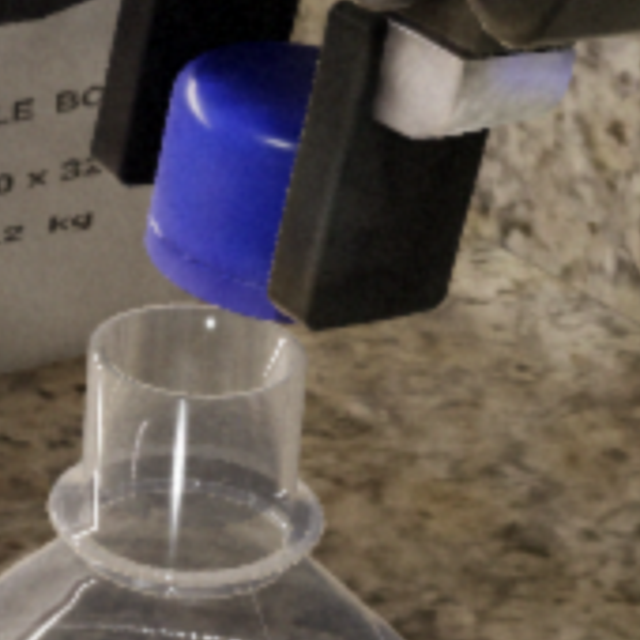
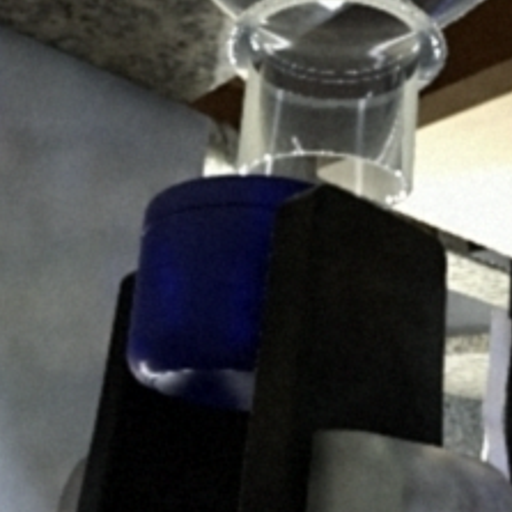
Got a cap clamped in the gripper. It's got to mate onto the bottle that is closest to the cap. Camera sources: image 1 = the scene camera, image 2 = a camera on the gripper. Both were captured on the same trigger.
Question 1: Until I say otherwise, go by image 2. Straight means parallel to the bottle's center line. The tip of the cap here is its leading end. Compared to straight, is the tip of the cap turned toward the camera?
No

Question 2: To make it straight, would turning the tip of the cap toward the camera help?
Yes

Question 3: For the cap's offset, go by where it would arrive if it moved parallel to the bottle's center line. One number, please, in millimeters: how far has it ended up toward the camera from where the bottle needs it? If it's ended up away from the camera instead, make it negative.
+6.3 mm

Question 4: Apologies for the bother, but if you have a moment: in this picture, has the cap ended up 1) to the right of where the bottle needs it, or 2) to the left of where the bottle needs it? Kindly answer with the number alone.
2

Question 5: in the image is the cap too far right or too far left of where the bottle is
too far left

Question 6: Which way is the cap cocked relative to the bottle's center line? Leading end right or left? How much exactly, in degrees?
Left, 1°
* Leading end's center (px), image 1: [275, 260]
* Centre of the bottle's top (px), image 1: [198, 351]
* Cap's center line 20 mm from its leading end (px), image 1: [305, 104]
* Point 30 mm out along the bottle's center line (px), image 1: [216, 109]
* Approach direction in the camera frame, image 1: [-0.08, 0.90, 0.44]
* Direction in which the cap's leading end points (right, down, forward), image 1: [-0.17, 0.86, 0.47]
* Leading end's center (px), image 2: [259, 227]
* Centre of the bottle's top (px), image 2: [323, 185]
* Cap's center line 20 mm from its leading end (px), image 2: [246, 374]
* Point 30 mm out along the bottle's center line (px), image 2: [306, 395]
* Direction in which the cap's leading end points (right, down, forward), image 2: [0.09, -0.93, 0.36]
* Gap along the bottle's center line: 9.2 mm
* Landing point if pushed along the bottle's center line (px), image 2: [265, 163]
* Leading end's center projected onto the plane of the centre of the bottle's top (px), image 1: [268, 331]

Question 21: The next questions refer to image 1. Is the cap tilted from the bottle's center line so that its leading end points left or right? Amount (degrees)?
Left, 5°

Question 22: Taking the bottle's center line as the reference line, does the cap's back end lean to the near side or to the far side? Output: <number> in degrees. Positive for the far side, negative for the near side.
-2
